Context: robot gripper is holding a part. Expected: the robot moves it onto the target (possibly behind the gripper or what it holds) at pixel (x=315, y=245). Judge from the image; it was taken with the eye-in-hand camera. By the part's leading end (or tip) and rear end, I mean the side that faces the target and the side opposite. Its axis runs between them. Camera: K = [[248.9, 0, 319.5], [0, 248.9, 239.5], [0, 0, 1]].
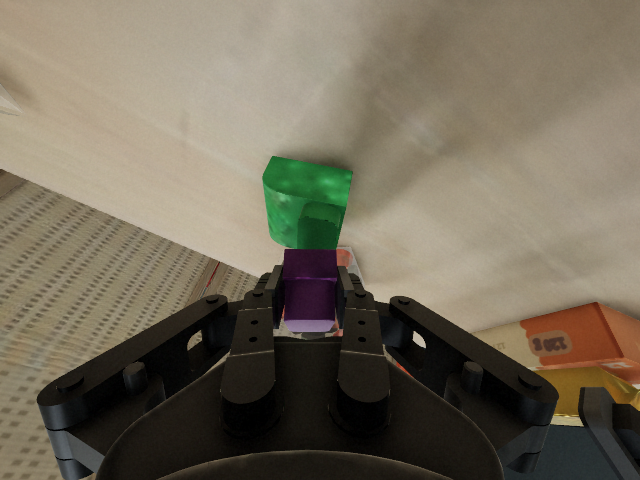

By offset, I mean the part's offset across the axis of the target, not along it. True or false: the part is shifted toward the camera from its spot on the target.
False

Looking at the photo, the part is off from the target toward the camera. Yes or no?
No

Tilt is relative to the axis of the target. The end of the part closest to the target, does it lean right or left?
It leans left.

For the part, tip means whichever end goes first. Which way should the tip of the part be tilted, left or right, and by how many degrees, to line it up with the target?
Right, 13 degrees

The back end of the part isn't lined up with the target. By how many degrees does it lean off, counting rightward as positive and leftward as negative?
+13°

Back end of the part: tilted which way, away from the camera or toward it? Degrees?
Away from the camera, 10°
